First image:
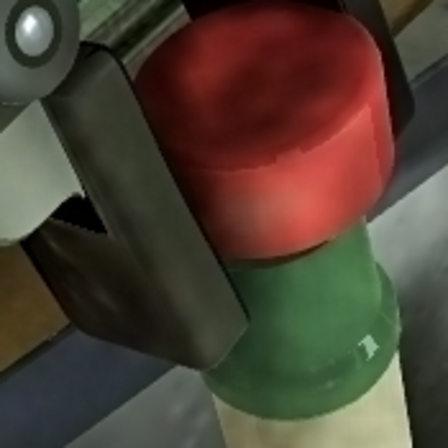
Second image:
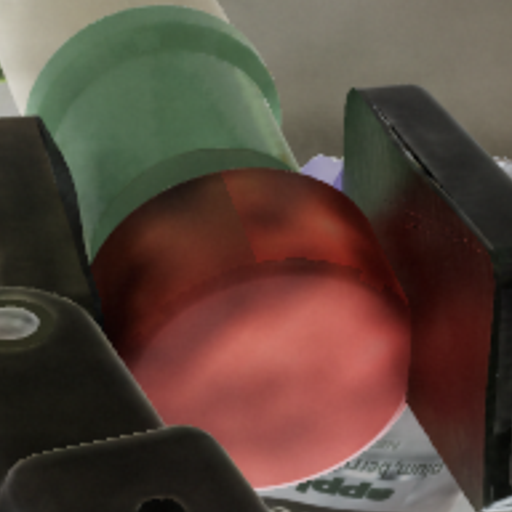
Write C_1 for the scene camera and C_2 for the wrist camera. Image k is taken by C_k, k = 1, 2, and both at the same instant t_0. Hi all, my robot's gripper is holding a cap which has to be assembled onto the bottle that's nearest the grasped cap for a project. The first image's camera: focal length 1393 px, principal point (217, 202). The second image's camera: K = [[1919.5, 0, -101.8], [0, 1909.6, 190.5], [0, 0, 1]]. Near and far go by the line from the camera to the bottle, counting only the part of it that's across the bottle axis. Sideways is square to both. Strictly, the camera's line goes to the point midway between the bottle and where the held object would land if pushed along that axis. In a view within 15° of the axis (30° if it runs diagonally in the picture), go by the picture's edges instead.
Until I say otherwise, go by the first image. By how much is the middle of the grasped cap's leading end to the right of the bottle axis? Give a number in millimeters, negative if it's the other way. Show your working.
Leading end at (272, 167), bottle at (261, 199)
Gap along the axis ≈ 4.2 mm
Pushed straight on, it lands at (279, 195)
Its miss has a component of 18.2 px to the right
Scale that way ≈ 9.25 px/mm
Offset = 18.2 / 9.25 = 2.0 mm
Answer: 2.0

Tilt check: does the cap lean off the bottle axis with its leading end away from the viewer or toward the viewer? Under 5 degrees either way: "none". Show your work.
If it were straight, the cap would be seen about 49° from end-on
It's seen about 47° from end-on
Its tail end leans 49 - 47 = 2° toward the viewer, so its leading end points away from the viewer
Answer: none
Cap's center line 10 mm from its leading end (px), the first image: (255, 97)
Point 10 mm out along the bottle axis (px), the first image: (242, 130)
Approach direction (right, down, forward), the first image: [0.22, 0.71, 0.67]
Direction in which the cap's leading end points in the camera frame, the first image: [0.20, 0.69, 0.70]
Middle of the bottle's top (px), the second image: (206, 246)
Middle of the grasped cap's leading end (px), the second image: (231, 286)
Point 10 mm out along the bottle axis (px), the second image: (235, 313)
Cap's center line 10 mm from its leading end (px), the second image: (260, 360)
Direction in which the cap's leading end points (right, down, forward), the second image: [-0.10, -0.57, 0.81]
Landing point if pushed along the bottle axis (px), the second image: (219, 259)
